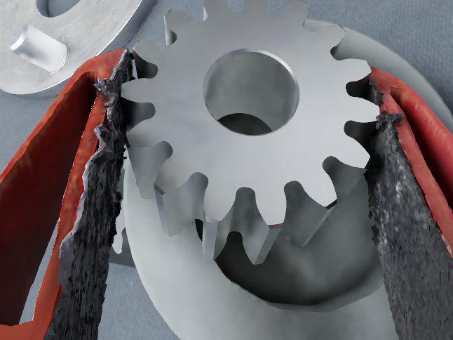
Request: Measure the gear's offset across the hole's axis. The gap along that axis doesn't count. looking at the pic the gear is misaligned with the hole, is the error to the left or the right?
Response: to the left
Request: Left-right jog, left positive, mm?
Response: -13 mm
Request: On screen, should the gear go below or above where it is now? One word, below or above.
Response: below
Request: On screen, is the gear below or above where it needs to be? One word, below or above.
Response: above
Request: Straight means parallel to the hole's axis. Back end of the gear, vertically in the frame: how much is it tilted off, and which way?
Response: 11°, up
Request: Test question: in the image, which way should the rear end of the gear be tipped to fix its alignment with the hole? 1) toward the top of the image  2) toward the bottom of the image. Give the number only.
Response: 2
